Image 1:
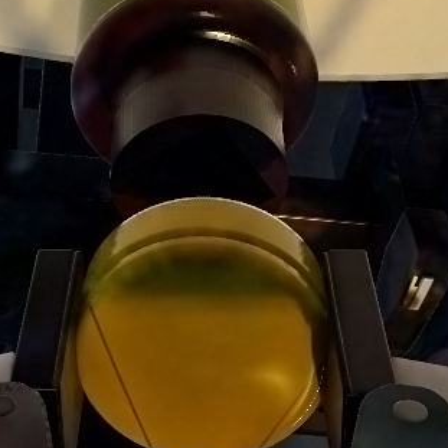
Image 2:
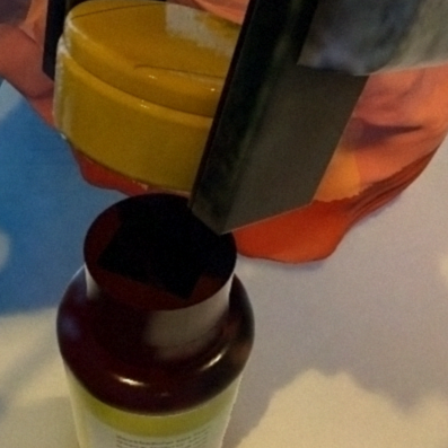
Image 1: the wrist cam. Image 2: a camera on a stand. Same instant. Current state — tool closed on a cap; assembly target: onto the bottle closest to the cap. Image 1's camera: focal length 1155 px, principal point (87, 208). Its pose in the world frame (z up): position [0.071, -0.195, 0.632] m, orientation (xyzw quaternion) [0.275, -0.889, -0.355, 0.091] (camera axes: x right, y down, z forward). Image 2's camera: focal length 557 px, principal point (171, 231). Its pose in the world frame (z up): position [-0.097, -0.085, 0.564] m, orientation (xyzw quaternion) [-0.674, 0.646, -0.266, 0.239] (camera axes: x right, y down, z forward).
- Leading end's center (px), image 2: (169, 129)
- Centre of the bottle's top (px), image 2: (161, 246)
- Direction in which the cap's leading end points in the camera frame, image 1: [0.10, -0.46, 0.88]
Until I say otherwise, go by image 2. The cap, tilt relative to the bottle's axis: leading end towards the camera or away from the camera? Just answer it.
Towards
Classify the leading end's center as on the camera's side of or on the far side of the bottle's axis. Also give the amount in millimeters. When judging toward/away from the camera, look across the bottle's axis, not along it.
Far side, 0.6 mm
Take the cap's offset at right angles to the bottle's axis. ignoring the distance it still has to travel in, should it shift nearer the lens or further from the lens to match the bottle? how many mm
nearer the lens, 0.6 mm
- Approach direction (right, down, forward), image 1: [0.03, -0.68, 0.73]
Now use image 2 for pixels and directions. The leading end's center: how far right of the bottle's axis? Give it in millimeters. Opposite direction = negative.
0.2
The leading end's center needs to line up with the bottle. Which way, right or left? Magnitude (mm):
Left, 0.2 mm
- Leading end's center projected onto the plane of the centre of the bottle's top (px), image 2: (162, 244)
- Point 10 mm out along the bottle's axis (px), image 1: (200, 221)
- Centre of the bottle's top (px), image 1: (198, 183)
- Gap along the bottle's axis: 30.7 mm
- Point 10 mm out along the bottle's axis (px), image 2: (162, 214)
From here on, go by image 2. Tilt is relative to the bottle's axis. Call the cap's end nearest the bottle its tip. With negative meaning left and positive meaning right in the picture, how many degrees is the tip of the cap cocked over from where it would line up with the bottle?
-10°
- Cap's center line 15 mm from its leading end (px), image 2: (190, 45)
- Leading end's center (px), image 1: (203, 305)
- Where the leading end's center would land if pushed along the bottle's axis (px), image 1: (196, 181)
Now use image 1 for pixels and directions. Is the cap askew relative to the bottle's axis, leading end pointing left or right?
Right
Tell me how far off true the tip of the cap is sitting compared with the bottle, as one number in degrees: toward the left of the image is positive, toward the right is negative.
-2°
